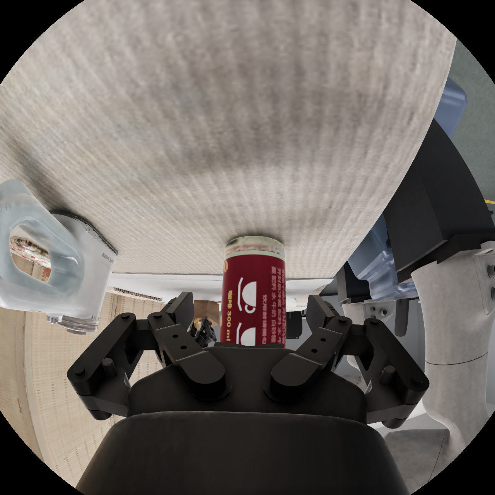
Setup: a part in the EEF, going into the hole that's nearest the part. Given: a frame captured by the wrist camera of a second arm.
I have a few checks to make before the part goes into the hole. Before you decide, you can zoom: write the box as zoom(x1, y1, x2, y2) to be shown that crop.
zoom(160, 270, 260, 370)
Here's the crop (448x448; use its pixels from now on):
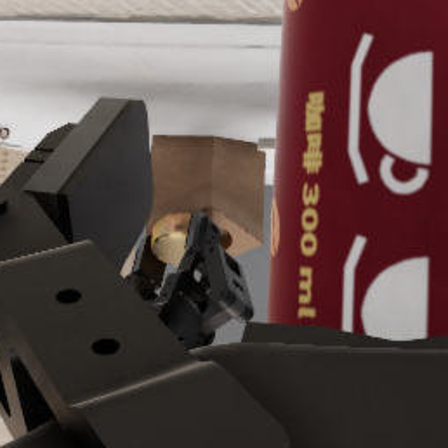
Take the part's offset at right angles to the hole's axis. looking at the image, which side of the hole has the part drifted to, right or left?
left
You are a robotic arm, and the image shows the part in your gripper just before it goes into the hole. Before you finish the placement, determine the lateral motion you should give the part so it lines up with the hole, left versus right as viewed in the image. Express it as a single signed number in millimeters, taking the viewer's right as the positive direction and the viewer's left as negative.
+16 mm
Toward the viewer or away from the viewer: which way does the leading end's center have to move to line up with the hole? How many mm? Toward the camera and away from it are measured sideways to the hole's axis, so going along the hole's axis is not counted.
Unclear from this view: probably between 12 mm away and 23 mm away. A closer look or another angle would help.
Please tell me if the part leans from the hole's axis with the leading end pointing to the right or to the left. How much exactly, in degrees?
1° right
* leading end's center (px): (181, 229)
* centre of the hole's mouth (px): (203, 239)
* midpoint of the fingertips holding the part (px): (179, 237)
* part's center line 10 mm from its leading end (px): (180, 240)
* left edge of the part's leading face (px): (152, 227)
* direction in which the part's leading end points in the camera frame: [-0.12, -0.52, 0.84]
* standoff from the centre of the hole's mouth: 5 mm
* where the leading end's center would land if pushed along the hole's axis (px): (181, 223)
